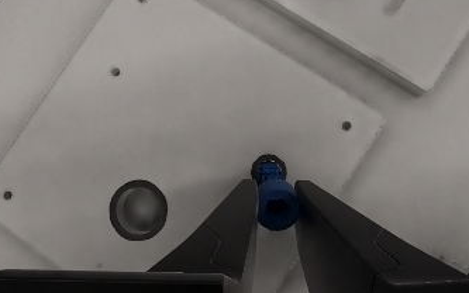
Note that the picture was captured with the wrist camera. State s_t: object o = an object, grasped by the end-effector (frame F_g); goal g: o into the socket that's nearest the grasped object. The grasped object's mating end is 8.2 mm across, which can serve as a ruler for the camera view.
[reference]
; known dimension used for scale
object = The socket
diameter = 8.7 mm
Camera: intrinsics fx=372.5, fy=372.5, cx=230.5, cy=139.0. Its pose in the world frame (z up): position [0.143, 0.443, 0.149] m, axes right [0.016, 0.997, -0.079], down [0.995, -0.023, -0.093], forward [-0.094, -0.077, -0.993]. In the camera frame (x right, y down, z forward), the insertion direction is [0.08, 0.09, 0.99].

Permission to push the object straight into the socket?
Not yet. Swing the object's rear end 3° left and 21° up in the image, pivoting on its leading end. Then guide it straight in.

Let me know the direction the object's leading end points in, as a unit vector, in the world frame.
[-0.36, -0.05, -0.93]

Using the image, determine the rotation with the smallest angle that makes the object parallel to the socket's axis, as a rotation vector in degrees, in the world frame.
[3, -21, 0]

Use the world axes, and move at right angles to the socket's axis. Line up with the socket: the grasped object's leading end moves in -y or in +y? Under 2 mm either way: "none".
none
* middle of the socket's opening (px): [268, 172]
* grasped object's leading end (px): [269, 173]
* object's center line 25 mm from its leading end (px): [276, 204]
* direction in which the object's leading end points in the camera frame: [0.02, -0.27, 0.96]
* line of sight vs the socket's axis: 1°

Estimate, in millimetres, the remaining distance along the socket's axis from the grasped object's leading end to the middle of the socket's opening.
Unclear from nearly end-on: roughly 0 to 12 mm. A look from the side would settle it.
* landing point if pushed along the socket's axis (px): [268, 173]
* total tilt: 21°
